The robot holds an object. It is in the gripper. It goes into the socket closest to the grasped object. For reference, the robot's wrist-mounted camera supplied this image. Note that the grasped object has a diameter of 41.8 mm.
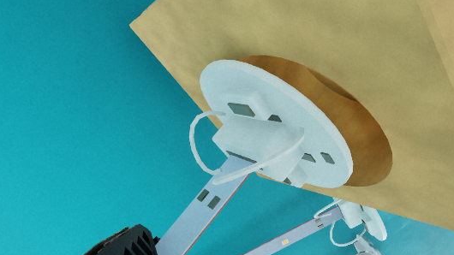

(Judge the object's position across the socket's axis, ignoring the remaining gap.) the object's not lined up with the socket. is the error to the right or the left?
to the left
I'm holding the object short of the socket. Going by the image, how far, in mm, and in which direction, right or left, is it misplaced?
5.3 mm, left
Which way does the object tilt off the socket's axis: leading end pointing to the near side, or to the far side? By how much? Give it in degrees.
near side, 3°
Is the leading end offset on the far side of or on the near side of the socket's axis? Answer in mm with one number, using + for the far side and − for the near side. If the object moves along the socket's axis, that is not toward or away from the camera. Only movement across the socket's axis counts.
0.6
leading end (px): (272,124)
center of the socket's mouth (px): (298,127)
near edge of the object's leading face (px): (296,87)
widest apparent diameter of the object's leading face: 179 px
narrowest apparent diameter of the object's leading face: 70 px
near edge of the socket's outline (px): (337,84)
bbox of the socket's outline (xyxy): [226, 55, 392, 186]
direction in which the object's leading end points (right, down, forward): [0.64, -0.75, 0.19]
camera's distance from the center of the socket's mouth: 8.3 cm
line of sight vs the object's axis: 68°
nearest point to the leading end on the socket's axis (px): (290,137)
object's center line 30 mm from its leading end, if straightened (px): (193,222)
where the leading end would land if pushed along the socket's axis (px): (279,115)
